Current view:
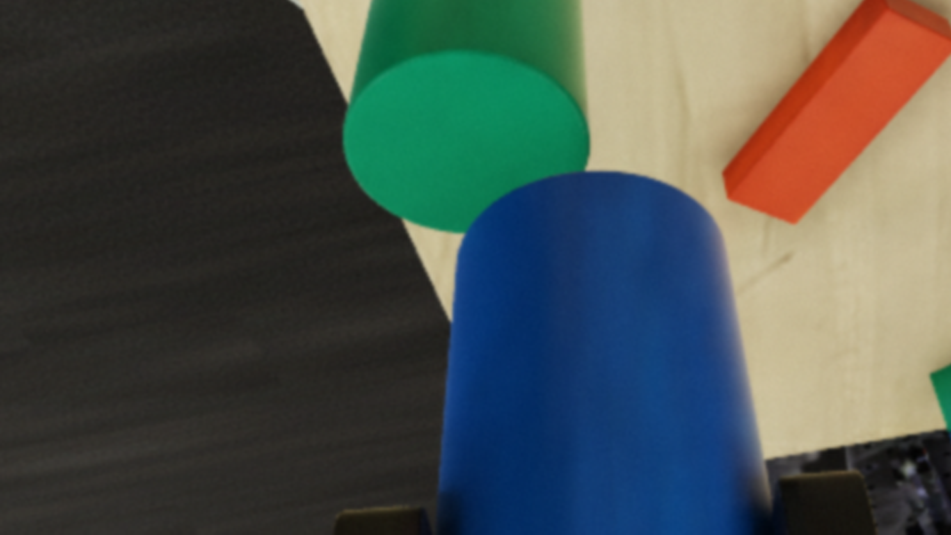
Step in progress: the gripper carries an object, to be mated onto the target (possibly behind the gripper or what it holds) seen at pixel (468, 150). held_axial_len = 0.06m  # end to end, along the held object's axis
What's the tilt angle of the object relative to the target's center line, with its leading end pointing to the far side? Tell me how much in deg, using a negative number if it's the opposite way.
-1
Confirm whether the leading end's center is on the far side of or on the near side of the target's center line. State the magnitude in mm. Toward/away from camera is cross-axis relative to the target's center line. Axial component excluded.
far side, 0.7 mm
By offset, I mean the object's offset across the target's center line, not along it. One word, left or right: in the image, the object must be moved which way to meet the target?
left
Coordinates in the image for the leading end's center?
[592, 265]
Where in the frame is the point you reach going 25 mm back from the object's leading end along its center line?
[603, 471]
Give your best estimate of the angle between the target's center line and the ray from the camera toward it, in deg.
42 degrees
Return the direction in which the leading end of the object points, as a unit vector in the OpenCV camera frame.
[-0.08, -0.65, 0.75]
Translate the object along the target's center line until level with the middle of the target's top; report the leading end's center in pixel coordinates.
[586, 155]
